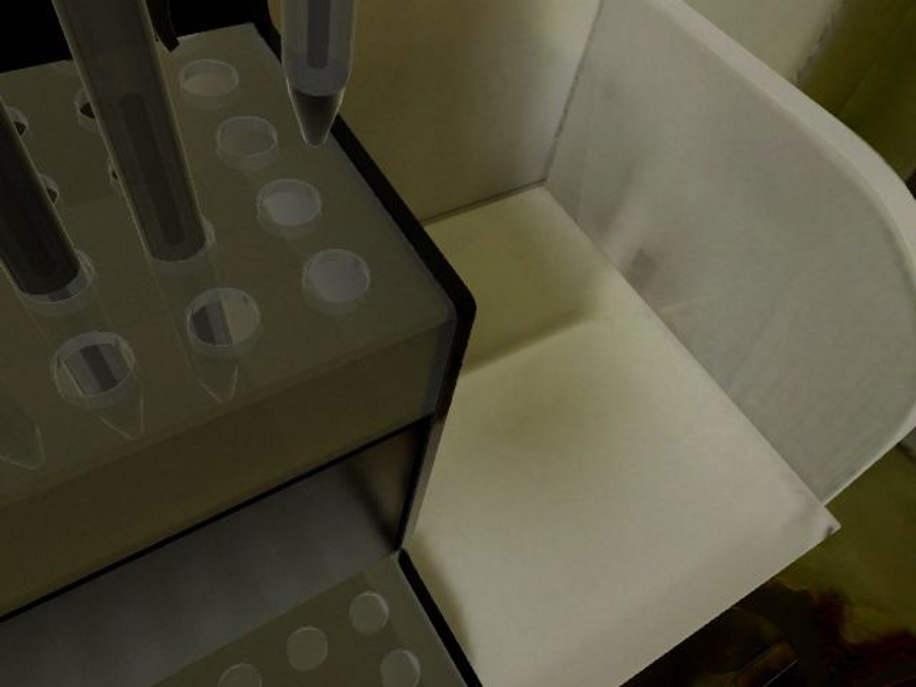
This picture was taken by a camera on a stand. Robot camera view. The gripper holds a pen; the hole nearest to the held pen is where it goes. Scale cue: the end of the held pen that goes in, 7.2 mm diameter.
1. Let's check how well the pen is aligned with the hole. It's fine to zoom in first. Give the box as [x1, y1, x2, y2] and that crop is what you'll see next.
[120, 0, 460, 340]
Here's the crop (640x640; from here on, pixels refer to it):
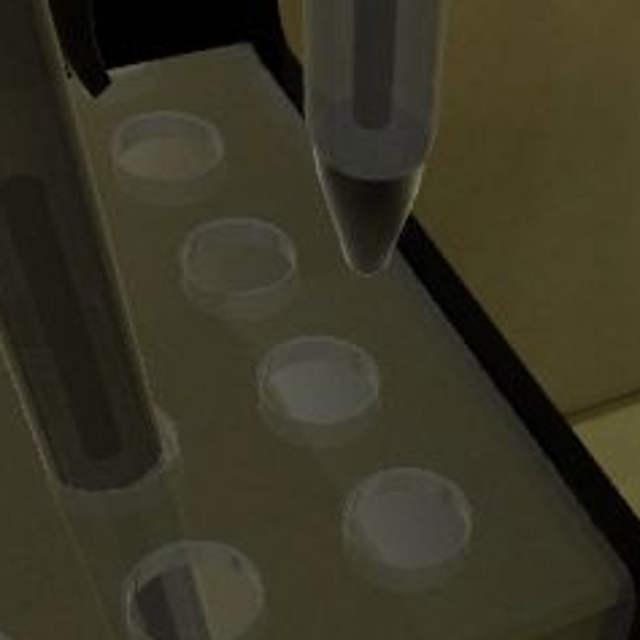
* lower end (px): (366, 265)
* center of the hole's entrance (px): (318, 379)
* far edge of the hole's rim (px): (317, 340)
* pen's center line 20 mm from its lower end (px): (372, 88)
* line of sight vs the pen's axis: 43°
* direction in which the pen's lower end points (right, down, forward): [-0.19, 0.47, 0.86]
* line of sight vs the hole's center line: 45°

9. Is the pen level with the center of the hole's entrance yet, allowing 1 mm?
no
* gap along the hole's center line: 13.5 mm
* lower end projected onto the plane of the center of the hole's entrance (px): (368, 373)
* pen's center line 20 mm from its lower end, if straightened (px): (363, 68)

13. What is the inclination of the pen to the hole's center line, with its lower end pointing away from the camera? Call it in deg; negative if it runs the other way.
7

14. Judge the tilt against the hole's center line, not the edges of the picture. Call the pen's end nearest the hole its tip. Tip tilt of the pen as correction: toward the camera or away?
As correction, the tip should be tilted 7° toward the camera.

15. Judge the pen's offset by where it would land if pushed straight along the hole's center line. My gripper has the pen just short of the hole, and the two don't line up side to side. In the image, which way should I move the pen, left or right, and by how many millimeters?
Left, 4.8 mm

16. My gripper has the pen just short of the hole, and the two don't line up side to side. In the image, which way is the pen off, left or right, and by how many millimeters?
Right, 4.8 mm

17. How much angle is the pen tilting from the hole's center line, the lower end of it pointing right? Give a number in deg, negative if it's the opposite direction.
-2

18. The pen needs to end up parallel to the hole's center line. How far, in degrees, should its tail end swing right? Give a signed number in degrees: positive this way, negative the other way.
-2
